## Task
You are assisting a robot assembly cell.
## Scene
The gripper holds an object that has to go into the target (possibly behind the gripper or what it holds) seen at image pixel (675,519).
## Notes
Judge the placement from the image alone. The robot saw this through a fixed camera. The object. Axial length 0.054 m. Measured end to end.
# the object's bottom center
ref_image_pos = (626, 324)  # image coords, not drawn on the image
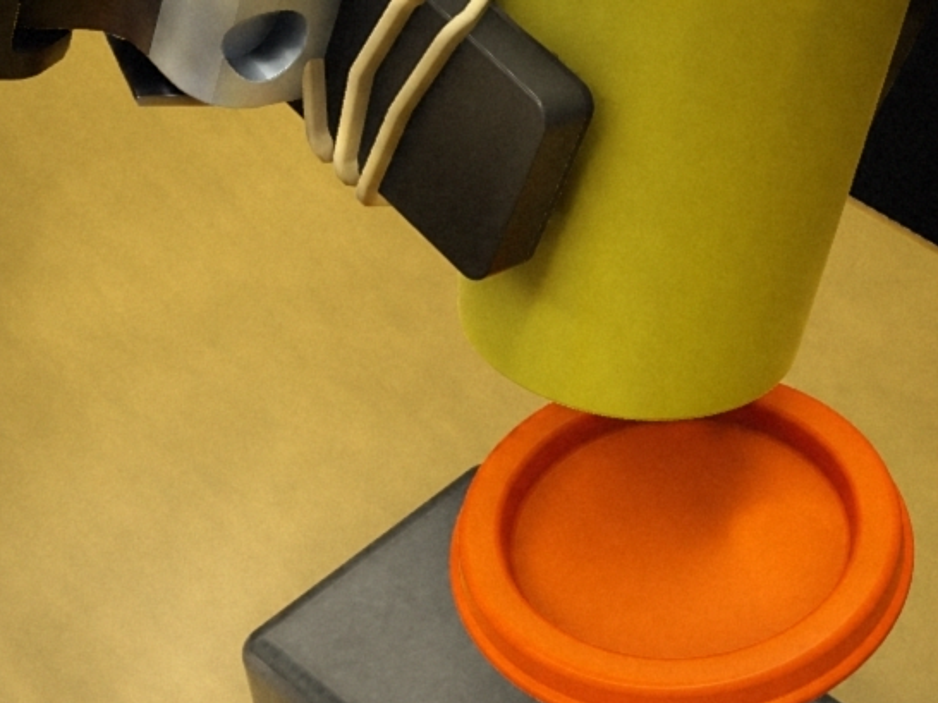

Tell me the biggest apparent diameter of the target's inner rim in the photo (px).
355
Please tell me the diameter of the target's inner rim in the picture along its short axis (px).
258
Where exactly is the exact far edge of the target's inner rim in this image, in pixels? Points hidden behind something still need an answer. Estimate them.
(666, 395)
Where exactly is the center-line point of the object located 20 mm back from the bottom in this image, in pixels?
(652, 160)
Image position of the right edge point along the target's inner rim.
(856, 508)
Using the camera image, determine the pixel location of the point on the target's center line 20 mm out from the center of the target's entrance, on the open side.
(668, 392)
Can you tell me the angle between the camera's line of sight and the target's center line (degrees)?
43
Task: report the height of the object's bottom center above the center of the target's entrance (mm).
26.0
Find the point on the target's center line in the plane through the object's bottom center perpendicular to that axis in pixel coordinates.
(666, 351)
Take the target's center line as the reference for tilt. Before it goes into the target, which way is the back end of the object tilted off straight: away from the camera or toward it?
The back end is tilted 10° away from the camera.
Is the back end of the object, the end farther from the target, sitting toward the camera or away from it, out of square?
Away from it
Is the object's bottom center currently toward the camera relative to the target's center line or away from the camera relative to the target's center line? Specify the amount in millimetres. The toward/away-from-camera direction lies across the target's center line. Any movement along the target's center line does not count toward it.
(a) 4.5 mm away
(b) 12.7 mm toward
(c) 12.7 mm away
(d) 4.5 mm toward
a
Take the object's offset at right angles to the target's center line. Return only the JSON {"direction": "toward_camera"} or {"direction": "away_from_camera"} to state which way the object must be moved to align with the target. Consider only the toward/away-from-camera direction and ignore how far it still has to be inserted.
{"direction": "toward_camera"}
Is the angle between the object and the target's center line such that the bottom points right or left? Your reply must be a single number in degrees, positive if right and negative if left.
-11
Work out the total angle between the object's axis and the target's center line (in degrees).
14
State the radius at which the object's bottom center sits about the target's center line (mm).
6.0
